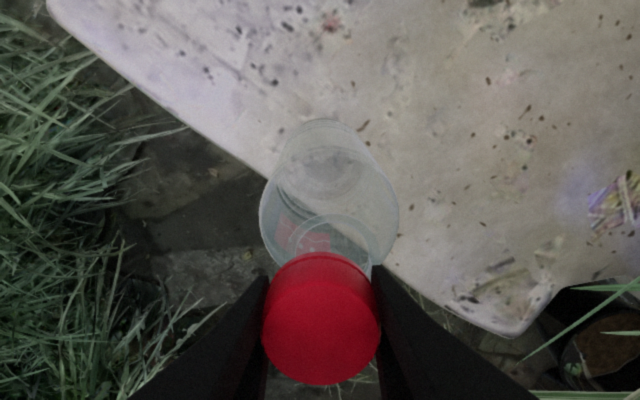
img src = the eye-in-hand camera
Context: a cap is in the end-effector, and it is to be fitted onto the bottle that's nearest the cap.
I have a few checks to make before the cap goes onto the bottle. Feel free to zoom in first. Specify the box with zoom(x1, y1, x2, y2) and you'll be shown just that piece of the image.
zoom(180, 180, 390, 390)
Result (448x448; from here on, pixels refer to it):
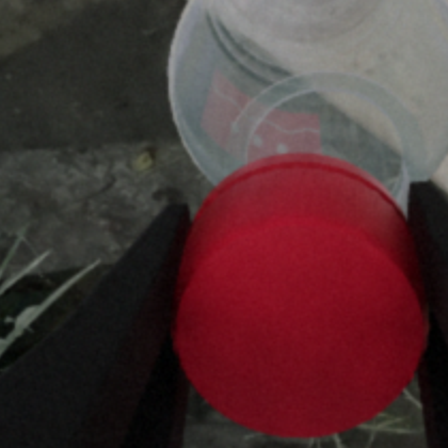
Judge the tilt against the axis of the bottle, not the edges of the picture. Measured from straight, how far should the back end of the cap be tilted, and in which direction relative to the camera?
2°, away from the camera
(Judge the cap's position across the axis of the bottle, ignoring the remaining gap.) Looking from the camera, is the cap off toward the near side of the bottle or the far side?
Far side
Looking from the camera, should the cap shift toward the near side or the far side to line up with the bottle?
Near side
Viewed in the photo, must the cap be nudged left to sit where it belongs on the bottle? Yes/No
No
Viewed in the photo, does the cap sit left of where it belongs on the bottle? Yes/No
Yes
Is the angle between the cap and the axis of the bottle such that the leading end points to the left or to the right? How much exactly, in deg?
1° right
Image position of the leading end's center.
[300, 256]
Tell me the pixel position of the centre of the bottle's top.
[330, 220]
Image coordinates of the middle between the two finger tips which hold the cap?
[298, 225]
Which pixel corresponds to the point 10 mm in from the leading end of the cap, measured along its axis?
[299, 298]
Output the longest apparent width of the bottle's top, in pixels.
175
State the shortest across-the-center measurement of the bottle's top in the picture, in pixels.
154
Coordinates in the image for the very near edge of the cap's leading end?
[294, 151]
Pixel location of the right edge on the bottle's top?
[418, 215]
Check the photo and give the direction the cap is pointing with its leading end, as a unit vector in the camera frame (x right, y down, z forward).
[0.01, -0.28, 0.96]
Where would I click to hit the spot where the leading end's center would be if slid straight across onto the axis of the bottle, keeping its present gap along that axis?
[331, 233]
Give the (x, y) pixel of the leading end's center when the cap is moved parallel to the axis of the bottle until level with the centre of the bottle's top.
[299, 243]
